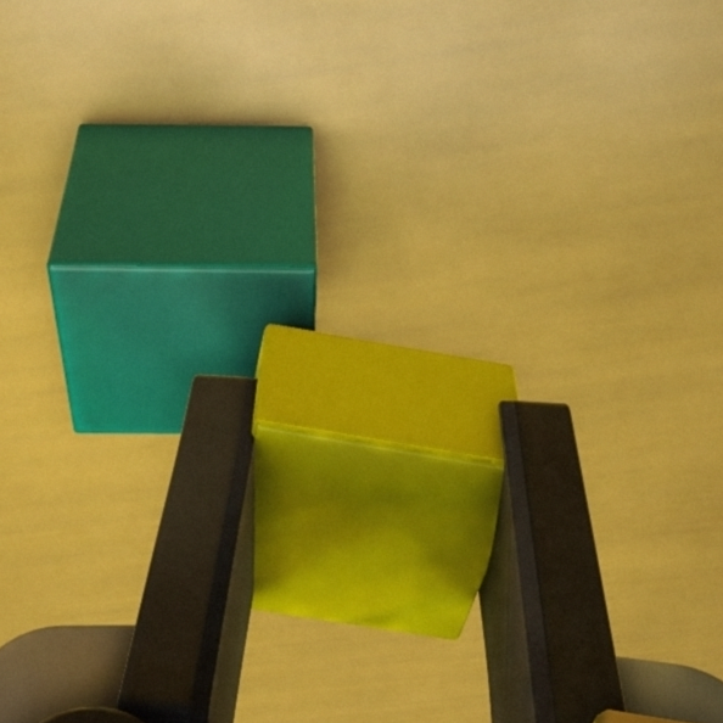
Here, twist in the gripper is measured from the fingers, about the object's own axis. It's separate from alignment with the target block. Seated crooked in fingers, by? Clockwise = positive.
+9°
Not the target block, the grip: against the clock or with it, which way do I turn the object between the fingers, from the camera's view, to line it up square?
against
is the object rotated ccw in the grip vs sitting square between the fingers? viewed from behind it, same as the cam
no
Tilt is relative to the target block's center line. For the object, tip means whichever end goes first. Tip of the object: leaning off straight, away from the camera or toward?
Away
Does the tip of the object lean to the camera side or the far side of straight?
It leans to the far side, by 6°.
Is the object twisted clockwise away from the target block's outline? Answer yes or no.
Yes
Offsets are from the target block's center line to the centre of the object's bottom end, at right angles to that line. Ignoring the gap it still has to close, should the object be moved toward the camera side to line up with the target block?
No
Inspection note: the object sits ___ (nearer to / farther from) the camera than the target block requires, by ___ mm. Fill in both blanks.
Nearer to, 0.8 mm
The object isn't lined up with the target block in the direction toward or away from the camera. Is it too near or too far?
Too near
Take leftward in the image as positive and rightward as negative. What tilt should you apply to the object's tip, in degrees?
3°
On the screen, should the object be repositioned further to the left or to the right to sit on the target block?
It should be repositioned further to the left.
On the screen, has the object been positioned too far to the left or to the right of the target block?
It has been positioned too far to the right.
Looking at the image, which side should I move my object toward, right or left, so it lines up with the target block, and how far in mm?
Left, 19.7 mm
